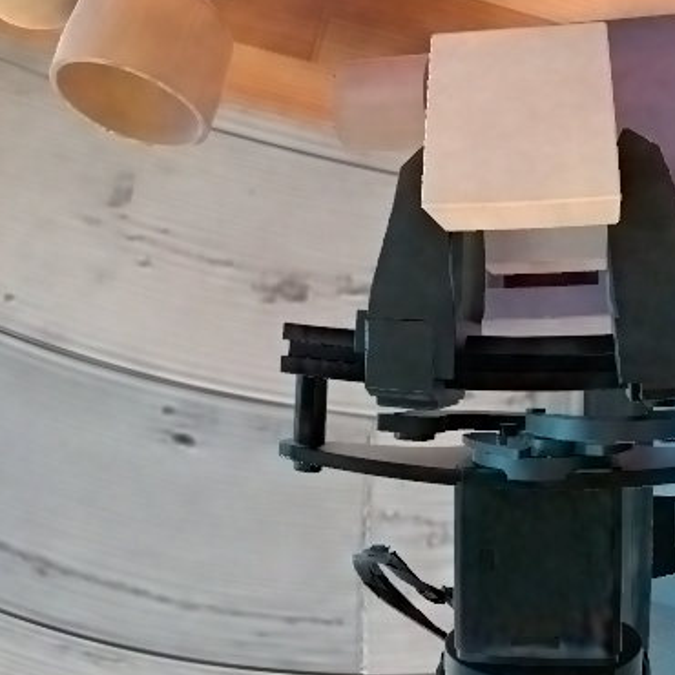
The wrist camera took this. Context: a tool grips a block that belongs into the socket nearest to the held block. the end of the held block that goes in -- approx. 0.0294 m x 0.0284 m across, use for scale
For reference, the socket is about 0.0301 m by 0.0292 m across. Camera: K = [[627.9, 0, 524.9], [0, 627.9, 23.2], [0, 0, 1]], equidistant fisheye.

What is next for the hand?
Tilt the block's back end 6 degrees to the far side, pivoting on its leading end. Move the block 4.1 mm left and 2.9 mm to the far side. Then slide it straight in.
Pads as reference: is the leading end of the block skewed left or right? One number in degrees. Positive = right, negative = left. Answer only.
0
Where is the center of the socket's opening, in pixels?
(541, 232)
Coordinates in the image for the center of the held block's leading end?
(551, 212)
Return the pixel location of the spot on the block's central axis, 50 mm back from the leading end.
(526, 137)
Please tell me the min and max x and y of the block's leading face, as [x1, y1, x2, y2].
[492, 151, 615, 275]
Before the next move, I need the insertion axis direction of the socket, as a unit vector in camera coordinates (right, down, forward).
[0.15, 0.60, 0.79]
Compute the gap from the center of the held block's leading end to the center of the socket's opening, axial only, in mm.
19.0 mm
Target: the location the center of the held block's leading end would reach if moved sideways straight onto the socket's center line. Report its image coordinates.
(531, 208)
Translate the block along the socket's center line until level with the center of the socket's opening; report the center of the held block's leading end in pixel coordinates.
(560, 236)
